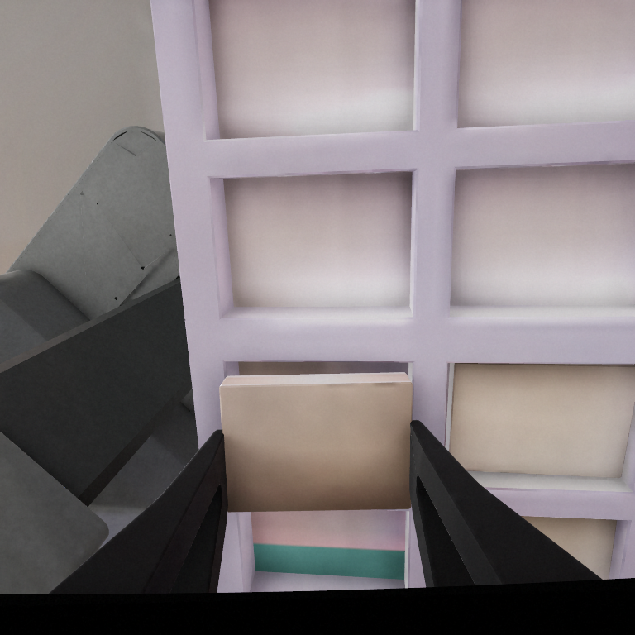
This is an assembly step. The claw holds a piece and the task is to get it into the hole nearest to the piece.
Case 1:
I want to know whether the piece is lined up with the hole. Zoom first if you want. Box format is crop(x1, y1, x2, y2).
crop(210, 310, 520, 620)
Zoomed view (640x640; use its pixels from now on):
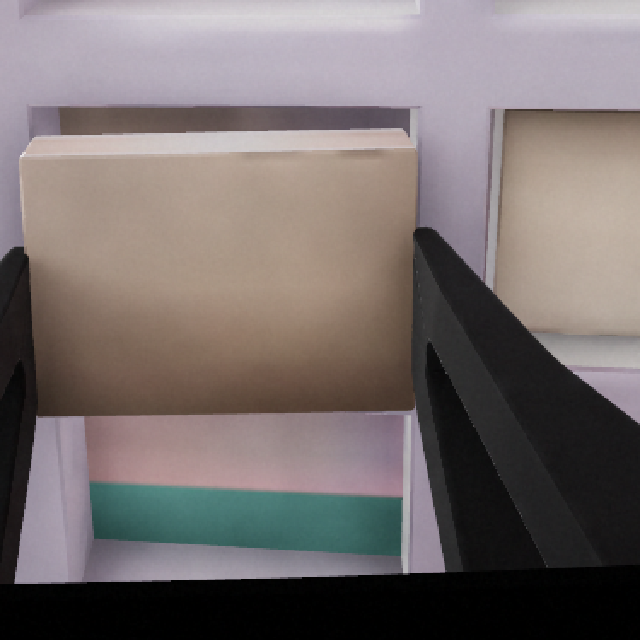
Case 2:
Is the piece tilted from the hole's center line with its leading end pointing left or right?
left
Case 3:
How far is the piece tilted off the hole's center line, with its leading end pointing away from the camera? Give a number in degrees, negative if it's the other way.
7
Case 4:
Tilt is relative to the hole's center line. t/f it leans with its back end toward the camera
true
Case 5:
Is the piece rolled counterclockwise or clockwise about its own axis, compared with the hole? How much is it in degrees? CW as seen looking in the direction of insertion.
0 degrees
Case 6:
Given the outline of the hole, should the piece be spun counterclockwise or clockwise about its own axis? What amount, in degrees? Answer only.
0 degrees
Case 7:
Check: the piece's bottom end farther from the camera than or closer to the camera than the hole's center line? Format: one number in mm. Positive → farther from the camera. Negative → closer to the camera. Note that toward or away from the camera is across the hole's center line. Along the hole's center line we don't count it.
0.3
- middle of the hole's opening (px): (224, 236)
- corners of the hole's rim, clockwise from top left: (28, 105), (420, 108), (414, 363), (51, 350)
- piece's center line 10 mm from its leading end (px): (221, 287)
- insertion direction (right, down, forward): [0.11, -0.27, 0.96]
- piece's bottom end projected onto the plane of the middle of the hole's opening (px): (225, 238)
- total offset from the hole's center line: 0.4 mm
